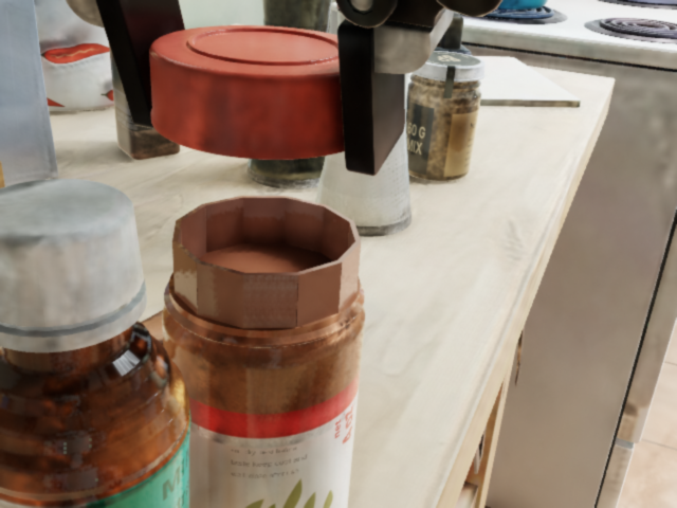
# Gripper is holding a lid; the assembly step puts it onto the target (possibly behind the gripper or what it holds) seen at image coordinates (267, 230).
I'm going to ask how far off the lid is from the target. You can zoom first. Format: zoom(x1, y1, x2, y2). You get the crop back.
zoom(50, 10, 410, 370)
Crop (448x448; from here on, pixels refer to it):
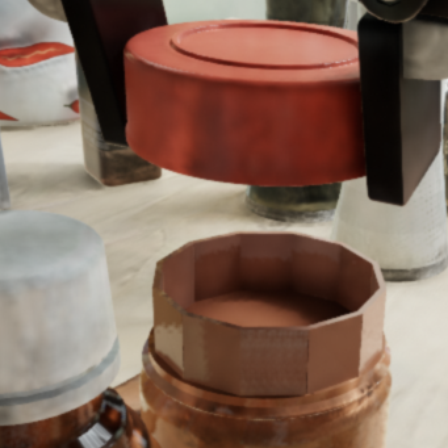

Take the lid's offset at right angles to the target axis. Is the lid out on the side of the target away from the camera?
Yes

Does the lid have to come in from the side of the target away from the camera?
Yes

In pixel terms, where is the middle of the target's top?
[271, 274]

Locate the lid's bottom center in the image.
[267, 139]

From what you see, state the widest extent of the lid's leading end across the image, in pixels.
278

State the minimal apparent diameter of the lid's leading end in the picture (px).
86

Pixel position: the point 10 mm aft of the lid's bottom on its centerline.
[268, 90]

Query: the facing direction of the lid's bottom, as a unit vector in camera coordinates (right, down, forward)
[-0.07, 0.88, 0.46]

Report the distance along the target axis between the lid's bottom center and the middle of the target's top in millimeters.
28.0 mm

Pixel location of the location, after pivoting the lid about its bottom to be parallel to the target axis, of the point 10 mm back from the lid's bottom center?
[268, 90]

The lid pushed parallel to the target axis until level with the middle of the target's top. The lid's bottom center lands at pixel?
[266, 264]
